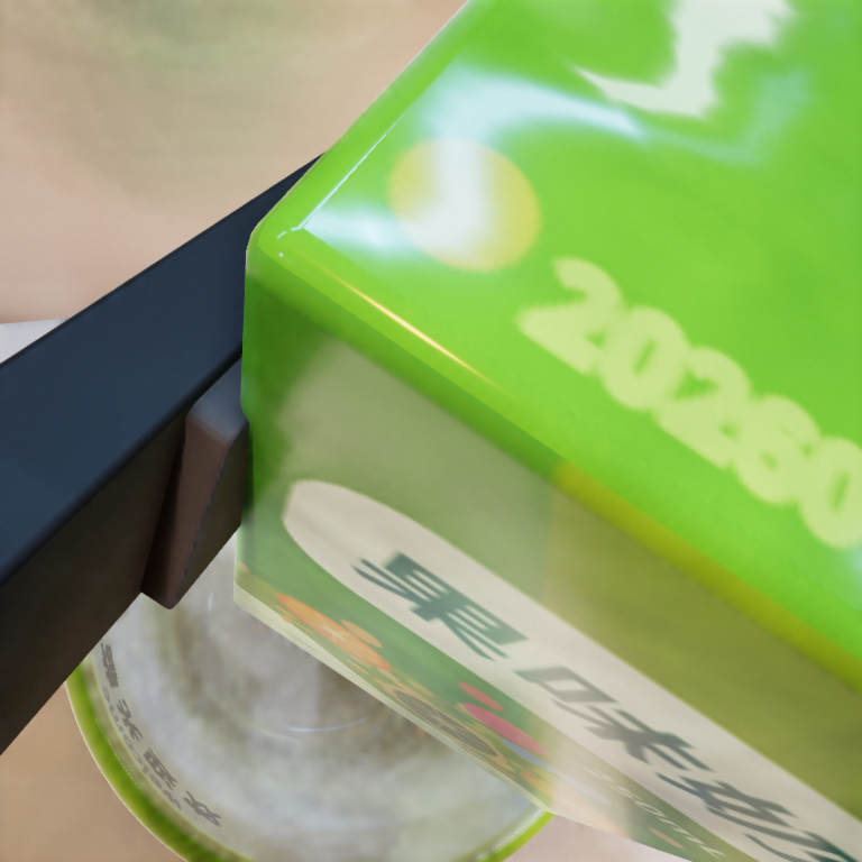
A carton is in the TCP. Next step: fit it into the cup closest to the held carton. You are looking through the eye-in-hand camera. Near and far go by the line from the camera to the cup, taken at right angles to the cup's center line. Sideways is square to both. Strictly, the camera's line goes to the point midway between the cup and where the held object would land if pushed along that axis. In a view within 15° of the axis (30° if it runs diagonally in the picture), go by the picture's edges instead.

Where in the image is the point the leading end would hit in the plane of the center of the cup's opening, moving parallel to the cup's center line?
(433, 608)
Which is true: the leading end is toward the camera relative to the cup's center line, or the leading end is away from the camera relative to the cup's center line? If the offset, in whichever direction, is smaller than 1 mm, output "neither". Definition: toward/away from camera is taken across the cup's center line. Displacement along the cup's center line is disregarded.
Away
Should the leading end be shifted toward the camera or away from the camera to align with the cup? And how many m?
Toward, 0.006 m
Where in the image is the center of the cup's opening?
(380, 571)
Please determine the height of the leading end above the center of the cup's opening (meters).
0.009 m
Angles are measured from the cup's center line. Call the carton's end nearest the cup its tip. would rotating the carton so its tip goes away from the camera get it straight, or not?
no
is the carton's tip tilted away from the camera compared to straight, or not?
yes
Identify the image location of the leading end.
(449, 601)
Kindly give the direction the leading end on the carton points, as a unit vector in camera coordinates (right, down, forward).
[-0.25, 0.33, 0.91]
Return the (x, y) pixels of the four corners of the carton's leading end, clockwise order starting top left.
(363, 414), (641, 603), (546, 813), (228, 600)
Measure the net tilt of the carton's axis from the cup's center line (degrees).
5°
